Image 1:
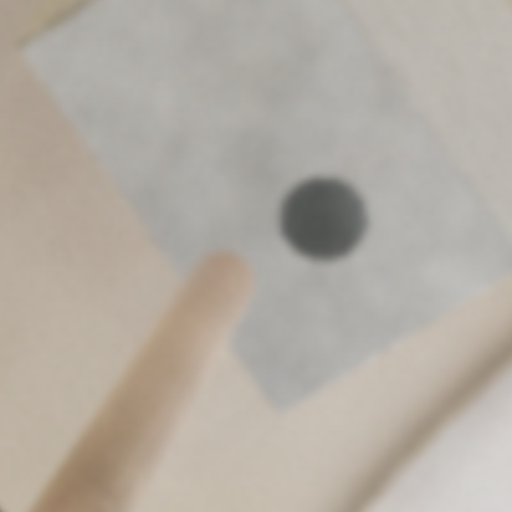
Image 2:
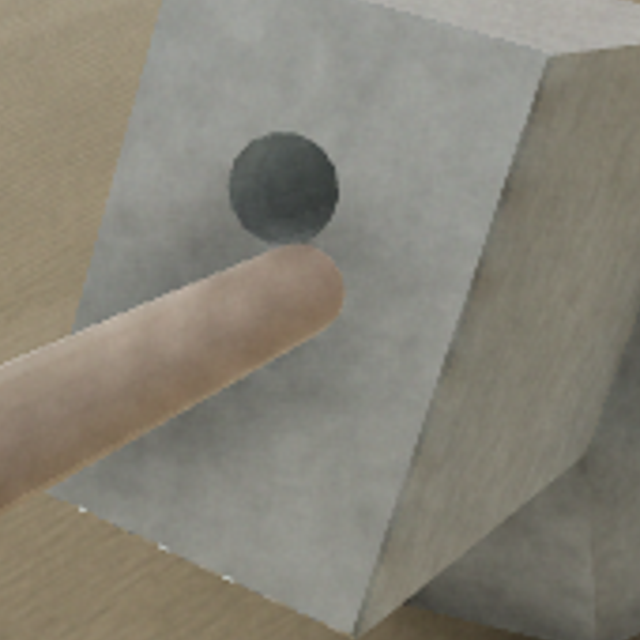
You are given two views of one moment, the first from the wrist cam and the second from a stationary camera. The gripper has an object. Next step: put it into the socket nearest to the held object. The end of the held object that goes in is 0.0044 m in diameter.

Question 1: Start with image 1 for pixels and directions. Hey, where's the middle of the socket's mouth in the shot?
[323, 218]
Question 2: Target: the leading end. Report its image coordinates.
[223, 279]
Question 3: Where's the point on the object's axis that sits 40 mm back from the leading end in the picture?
[119, 455]
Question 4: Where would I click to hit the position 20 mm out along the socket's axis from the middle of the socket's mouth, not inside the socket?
[293, 318]
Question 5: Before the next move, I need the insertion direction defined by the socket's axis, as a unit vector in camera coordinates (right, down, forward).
[0.24, -0.36, 0.90]
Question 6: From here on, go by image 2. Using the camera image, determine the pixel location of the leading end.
[307, 285]
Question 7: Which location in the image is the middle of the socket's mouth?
[282, 188]
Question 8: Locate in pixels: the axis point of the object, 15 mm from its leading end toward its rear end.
[143, 366]
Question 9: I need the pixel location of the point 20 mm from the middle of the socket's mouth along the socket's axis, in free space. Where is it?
[89, 235]
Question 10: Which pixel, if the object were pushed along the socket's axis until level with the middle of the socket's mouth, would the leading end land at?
[373, 261]
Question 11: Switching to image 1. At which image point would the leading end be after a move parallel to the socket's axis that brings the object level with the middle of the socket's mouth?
[238, 238]
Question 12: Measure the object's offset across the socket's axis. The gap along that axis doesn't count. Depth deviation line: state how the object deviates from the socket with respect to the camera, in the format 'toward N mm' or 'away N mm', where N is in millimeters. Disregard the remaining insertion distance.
away 2.9 mm
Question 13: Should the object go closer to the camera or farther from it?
Closer
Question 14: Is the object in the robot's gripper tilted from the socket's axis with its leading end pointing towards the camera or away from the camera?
Away
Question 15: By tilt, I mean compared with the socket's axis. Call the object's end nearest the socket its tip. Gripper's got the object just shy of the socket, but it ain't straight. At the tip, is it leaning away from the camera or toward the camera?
Away
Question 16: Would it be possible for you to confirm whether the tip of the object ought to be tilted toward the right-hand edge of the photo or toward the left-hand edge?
It ought to be tilted toward the left-hand edge.
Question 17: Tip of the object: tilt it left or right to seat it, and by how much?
Left by 3°
